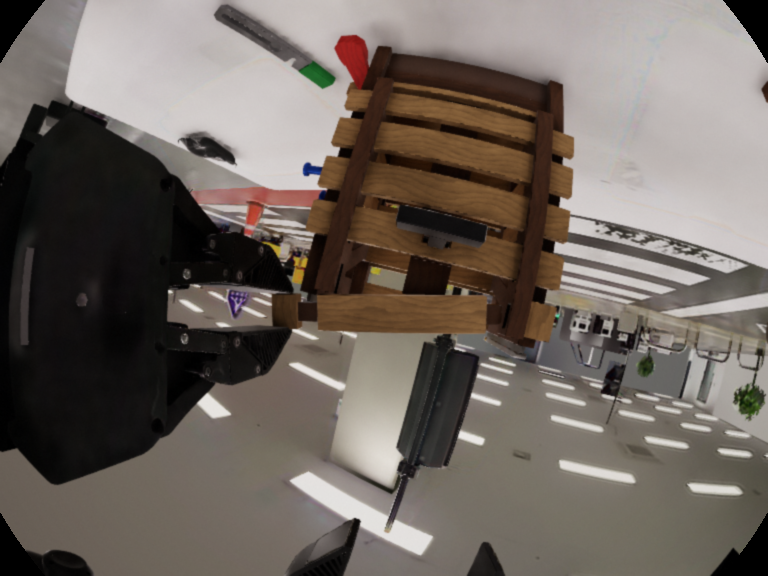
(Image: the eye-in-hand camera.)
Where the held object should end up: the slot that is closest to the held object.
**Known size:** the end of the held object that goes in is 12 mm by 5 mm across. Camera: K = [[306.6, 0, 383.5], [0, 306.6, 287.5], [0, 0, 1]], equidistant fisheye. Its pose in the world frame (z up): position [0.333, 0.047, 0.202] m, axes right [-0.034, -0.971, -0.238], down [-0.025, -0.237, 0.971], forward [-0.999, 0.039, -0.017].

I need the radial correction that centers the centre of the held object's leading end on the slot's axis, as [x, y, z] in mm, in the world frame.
[-0.1, 0.0, 0.3]
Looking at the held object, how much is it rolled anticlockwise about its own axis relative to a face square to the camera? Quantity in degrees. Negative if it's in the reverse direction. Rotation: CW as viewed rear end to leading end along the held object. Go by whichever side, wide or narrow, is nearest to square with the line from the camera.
-8.3
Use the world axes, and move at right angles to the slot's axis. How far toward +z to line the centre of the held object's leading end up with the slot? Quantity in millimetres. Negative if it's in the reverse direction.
0.3
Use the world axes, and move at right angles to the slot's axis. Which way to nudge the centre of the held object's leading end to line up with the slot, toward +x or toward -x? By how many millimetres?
Hard to tell from this view: somewhere between 2.0 mm -x and 8.0 mm +x. A closer look or another angle would help.
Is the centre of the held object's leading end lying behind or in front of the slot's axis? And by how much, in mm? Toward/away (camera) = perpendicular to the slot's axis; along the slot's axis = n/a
Unclear from this view: probably between 6.0 mm in front and 4.0 mm behind. I'd look again from closer, or from another side.
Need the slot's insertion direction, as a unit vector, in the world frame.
[0.09, -1.00, 0.00]
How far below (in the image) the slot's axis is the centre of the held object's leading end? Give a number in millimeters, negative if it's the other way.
-0.3
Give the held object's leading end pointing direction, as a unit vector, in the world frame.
[0.08, -0.97, -0.23]
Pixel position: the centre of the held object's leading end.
(501,314)
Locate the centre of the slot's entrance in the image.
(506,316)
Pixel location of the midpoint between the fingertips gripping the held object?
(275,309)
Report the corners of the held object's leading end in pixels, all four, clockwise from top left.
(500,304), (502,305), (501,324), (499,322)
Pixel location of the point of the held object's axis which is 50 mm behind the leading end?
(419,313)
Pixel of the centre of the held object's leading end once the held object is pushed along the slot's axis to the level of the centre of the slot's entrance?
(506,315)
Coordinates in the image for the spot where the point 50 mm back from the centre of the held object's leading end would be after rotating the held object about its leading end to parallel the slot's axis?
(421,294)
